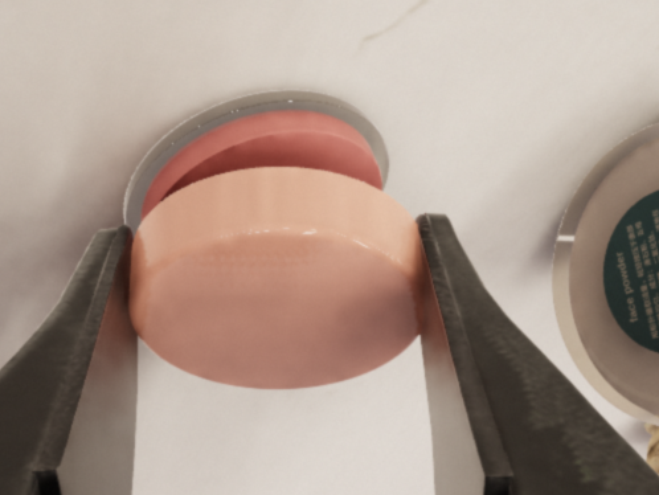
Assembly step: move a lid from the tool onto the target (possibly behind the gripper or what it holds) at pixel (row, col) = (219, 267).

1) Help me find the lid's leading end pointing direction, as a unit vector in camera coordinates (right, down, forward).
[0.01, -0.78, 0.63]

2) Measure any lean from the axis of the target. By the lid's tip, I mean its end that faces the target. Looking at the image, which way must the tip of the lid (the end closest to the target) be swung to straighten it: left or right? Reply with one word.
left

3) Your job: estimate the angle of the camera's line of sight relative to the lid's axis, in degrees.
55°

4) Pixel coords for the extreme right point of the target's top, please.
(383, 177)

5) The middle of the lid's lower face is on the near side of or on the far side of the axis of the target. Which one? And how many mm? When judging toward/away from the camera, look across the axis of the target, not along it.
0 mm

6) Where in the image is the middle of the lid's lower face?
(277, 259)

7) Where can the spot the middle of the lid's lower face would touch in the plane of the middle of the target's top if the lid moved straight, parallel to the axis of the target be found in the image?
(263, 221)

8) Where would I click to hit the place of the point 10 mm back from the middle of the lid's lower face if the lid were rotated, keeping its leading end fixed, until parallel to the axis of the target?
(292, 301)

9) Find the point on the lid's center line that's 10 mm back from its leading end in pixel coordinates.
(278, 303)

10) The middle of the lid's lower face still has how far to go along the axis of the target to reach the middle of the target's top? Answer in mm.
10 mm
